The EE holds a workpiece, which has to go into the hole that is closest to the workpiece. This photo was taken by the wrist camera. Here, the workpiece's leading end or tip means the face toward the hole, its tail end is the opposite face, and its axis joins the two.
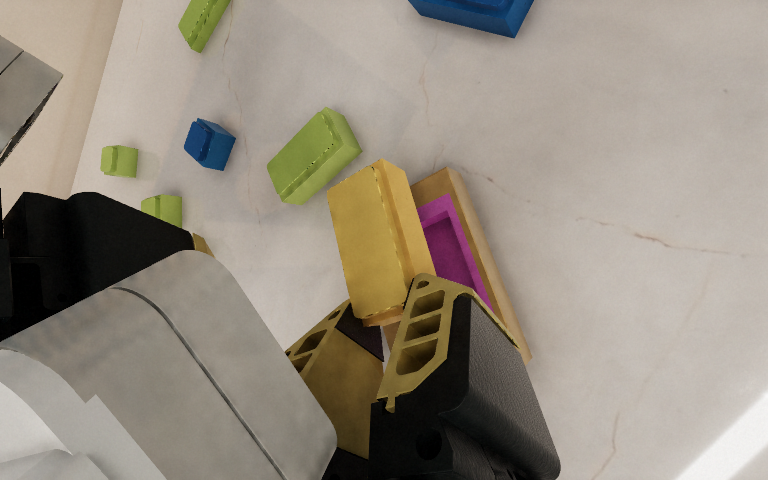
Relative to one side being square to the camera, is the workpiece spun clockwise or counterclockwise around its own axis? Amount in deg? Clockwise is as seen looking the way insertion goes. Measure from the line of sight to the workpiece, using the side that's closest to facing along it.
32° counterclockwise
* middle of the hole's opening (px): (439, 282)
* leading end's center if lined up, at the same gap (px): (409, 287)

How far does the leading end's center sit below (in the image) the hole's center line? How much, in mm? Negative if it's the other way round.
-18.4

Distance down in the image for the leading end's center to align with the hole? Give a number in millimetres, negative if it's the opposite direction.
18.4
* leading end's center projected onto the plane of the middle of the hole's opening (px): (425, 248)
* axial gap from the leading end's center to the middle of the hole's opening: 32.0 mm

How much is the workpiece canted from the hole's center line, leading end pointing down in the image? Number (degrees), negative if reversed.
6

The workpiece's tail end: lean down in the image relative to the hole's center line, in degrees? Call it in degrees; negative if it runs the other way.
-6

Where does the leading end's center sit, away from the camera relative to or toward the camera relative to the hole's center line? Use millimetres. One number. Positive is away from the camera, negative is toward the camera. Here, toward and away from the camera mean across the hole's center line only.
6.6

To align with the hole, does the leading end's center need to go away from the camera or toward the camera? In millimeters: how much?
6.6 mm toward
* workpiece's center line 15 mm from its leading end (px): (375, 243)
